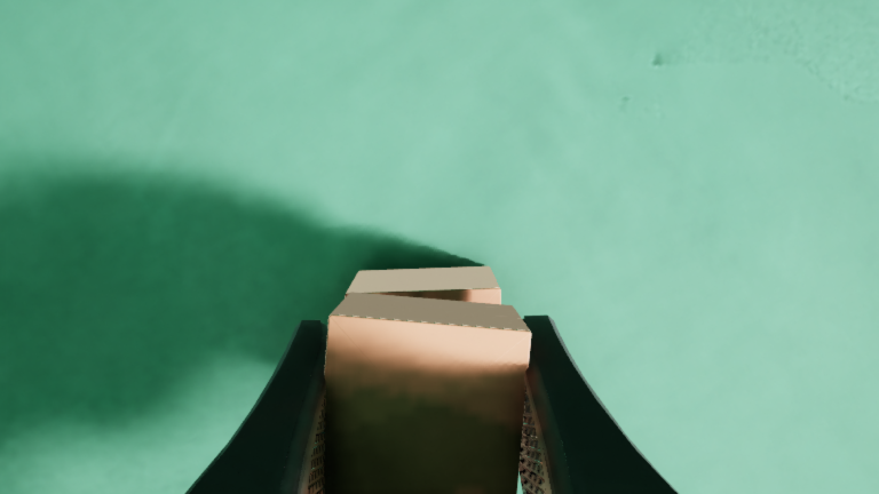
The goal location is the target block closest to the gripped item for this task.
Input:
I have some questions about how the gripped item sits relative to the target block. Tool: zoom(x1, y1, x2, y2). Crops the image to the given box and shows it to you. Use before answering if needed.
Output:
zoom(270, 160, 600, 490)
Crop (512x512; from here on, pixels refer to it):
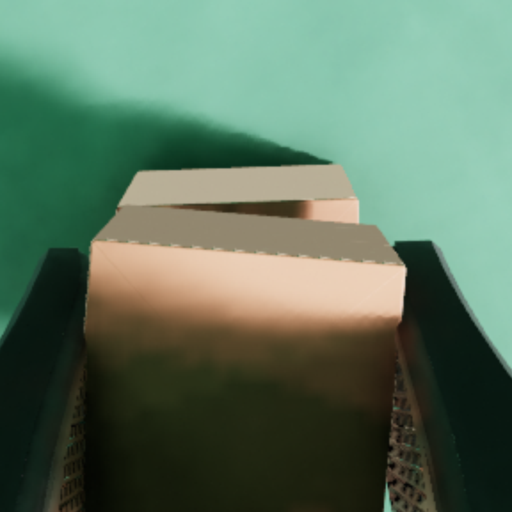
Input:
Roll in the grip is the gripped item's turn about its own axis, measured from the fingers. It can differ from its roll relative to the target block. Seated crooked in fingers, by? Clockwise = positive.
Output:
+6.0°
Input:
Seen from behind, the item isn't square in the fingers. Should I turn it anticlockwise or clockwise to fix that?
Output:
anticlockwise
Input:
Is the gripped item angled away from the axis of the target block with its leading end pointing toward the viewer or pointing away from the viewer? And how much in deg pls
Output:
Away, 3.7°
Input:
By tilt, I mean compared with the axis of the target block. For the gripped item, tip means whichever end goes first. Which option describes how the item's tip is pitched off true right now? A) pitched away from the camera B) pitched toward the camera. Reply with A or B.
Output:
A
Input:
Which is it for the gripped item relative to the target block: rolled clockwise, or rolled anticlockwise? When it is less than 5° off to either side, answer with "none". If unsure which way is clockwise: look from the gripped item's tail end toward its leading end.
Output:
Clockwise
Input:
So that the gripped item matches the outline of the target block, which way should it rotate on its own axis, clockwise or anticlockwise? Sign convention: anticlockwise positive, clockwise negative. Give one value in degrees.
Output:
+6.9
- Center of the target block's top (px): (241, 316)
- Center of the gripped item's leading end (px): (240, 335)
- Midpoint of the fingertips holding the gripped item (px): (240, 308)
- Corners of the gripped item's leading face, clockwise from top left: (123, 203), (378, 224), (356, 465), (104, 444)
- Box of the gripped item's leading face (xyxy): [104, 203, 378, 465]
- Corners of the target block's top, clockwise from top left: (114, 205), (360, 196), (366, 424), (125, 433)
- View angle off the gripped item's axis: 12.6°
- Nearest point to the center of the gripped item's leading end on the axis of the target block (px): (241, 335)
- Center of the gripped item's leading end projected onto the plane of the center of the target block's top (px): (241, 316)
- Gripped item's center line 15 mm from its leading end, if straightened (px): (239, 374)
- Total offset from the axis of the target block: 0 mm
